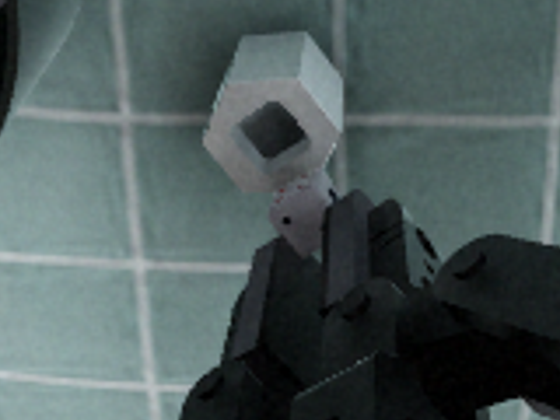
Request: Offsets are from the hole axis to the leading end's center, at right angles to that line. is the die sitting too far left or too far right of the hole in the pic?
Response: too far right
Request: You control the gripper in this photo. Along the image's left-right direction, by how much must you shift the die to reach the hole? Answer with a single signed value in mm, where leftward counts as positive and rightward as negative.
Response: +9.4 mm
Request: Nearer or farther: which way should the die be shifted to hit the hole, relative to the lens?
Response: Nearer
